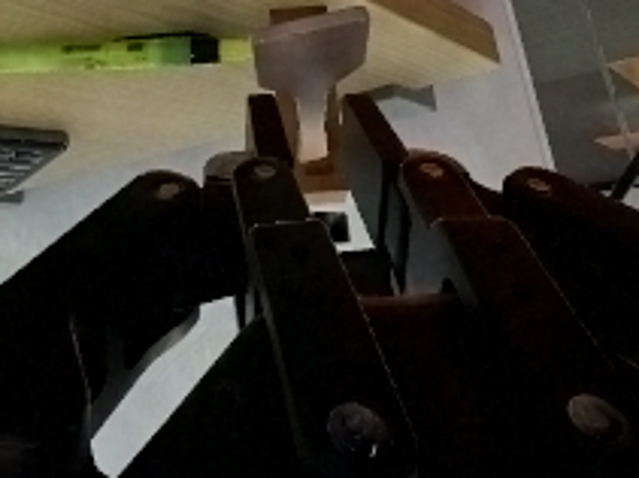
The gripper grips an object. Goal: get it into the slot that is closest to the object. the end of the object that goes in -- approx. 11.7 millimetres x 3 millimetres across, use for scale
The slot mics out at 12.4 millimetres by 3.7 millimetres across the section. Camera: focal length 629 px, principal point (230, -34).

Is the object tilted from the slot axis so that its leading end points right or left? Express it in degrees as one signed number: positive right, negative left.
0
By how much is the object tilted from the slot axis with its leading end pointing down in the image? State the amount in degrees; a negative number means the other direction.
-1
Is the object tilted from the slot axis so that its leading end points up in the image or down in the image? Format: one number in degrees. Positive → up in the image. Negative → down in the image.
1
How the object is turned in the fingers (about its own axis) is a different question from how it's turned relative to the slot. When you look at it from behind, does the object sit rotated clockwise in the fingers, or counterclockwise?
counterclockwise
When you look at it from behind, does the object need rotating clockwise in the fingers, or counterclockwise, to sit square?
clockwise
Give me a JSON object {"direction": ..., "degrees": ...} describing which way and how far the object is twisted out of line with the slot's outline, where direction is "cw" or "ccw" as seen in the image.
{"direction": "ccw", "degrees": 9}
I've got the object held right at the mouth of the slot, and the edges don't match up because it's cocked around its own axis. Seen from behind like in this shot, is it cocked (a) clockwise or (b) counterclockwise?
b
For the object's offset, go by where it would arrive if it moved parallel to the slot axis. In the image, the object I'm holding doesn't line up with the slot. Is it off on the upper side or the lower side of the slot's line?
upper
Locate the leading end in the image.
(312, 156)
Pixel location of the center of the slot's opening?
(318, 170)
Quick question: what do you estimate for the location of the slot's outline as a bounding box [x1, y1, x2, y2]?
[302, 164, 334, 175]
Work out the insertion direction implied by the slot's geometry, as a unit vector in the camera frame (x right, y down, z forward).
[0.13, 0.45, 0.88]
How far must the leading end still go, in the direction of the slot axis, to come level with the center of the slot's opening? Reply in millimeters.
Unclear from nearly end-on: roughly 0 to 18 mm. A look from the side would help.
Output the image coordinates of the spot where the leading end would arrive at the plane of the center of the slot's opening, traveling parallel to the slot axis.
(312, 159)
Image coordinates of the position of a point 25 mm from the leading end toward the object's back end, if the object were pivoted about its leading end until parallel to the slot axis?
(311, 143)
